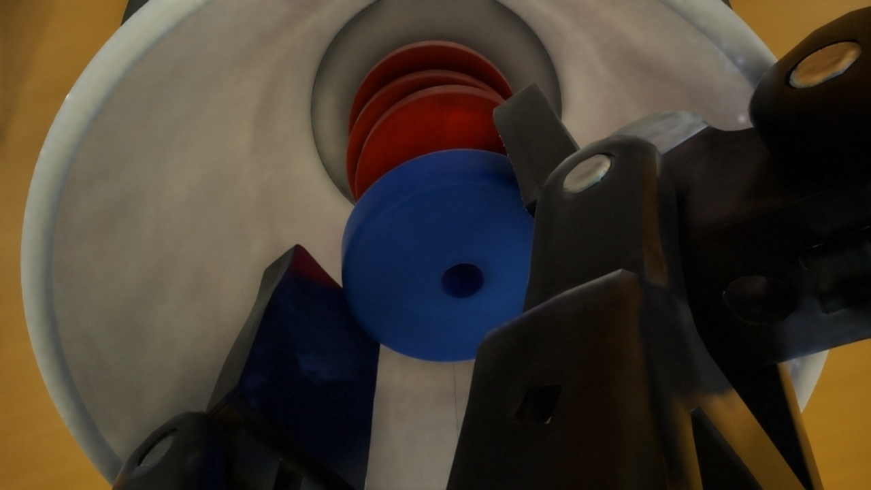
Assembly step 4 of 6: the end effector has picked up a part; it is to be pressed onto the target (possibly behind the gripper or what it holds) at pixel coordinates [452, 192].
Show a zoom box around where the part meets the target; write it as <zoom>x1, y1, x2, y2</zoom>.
<zoom>240, 0, 700, 460</zoom>
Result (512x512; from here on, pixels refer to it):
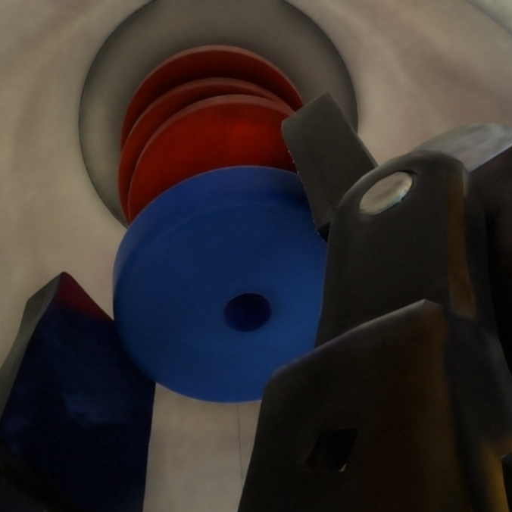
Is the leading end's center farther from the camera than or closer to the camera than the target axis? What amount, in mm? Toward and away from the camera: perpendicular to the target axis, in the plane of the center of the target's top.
Farther, 2.2 mm
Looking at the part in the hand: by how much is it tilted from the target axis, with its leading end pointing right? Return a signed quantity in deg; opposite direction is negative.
-7
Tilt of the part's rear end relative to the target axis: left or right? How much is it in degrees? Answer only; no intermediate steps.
Right, 7°
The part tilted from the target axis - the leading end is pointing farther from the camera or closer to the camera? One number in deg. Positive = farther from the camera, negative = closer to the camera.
-12
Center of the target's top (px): (236, 213)
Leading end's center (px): (237, 271)
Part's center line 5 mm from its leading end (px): (242, 292)
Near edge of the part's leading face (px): (236, 161)
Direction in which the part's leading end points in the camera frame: [-0.12, -0.58, 0.81]
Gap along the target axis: 19.4 mm
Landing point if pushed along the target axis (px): (235, 226)
